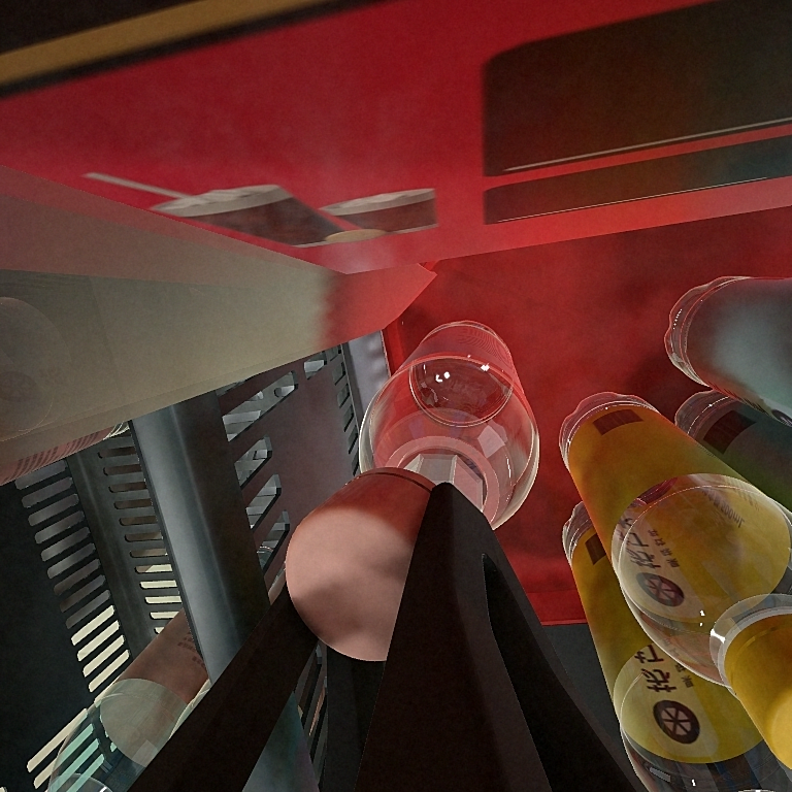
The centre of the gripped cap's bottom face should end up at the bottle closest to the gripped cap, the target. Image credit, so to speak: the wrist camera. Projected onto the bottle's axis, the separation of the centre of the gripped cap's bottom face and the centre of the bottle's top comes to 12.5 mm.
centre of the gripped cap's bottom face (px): (396, 536)
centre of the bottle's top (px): (432, 526)
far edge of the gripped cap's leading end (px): (381, 597)
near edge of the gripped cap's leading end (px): (412, 471)
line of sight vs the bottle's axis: 28°
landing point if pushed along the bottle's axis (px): (404, 509)
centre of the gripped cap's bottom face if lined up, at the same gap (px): (426, 555)
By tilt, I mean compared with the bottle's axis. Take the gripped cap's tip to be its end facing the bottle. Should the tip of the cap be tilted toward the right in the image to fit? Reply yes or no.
no
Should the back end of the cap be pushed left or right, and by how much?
Right, 11°
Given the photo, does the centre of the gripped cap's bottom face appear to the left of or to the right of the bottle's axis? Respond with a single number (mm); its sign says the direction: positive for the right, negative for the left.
-7.0
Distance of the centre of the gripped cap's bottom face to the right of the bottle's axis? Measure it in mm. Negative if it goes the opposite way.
-7.0
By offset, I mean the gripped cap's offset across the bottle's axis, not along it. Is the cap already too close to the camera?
Yes
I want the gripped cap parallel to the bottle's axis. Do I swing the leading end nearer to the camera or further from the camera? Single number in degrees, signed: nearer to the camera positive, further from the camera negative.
1
